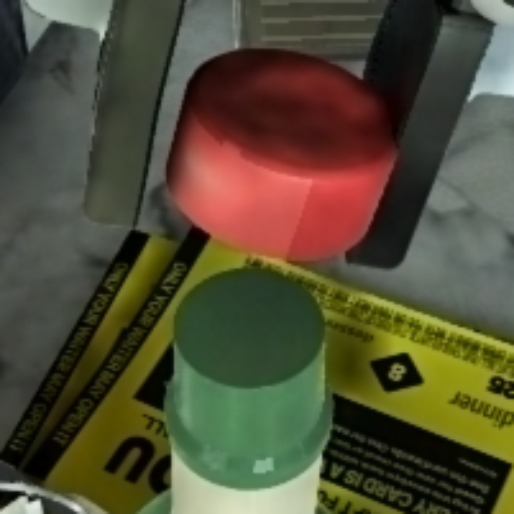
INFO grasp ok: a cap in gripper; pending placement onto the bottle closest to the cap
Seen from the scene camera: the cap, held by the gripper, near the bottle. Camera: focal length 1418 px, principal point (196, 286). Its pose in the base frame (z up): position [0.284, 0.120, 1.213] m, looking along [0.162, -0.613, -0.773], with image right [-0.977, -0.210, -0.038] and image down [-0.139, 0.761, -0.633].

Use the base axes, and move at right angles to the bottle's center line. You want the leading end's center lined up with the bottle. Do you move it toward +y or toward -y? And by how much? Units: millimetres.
+y, 3 mm
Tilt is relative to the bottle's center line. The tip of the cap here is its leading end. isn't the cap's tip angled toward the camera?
yes
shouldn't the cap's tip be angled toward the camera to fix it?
no
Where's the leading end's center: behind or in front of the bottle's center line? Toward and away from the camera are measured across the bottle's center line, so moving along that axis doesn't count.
Behind
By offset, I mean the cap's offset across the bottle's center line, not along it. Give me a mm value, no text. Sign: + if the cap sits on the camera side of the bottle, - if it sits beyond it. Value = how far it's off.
-3
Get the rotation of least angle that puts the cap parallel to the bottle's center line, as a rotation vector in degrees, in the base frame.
[-11, 12, 0]
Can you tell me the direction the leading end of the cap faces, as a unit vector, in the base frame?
[0.21, 0.18, -0.96]
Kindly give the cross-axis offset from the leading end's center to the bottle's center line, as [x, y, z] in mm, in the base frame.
[2.1, 3.0, 0.0]
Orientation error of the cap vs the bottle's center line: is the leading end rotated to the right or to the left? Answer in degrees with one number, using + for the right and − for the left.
-14
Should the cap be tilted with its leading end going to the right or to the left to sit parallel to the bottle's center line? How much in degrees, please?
Right, 14°
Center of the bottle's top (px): (249, 325)
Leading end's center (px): (269, 190)
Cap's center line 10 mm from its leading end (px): (289, 126)
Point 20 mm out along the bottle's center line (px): (247, 227)
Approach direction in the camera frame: [0.04, 0.63, 0.77]
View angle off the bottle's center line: 38°
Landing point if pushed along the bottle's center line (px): (268, 310)
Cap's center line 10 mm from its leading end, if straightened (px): (269, 133)
